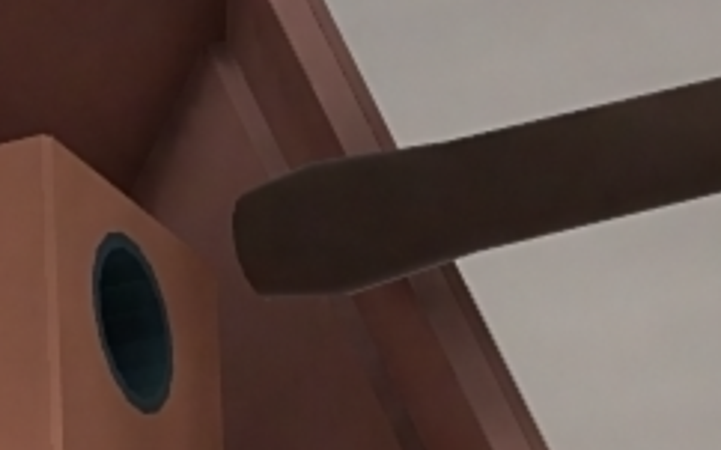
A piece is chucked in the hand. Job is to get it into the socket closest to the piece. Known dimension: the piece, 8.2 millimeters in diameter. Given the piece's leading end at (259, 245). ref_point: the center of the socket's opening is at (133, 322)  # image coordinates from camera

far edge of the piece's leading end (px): (285, 239)
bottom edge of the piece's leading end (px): (273, 303)
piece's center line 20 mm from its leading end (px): (552, 175)
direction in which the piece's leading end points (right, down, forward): [-0.88, 0.21, 0.43]
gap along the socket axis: 9 mm
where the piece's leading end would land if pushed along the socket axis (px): (118, 276)
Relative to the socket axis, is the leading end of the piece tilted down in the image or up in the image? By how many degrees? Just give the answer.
down, 1 deg
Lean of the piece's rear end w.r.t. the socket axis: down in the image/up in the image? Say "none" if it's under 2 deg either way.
none
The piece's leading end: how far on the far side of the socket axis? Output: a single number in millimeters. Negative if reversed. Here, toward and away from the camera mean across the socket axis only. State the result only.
-1
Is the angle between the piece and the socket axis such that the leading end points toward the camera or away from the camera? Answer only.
away
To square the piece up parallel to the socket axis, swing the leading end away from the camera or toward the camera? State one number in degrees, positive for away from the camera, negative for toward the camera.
-4
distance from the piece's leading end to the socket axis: 3 mm
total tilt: 4 deg
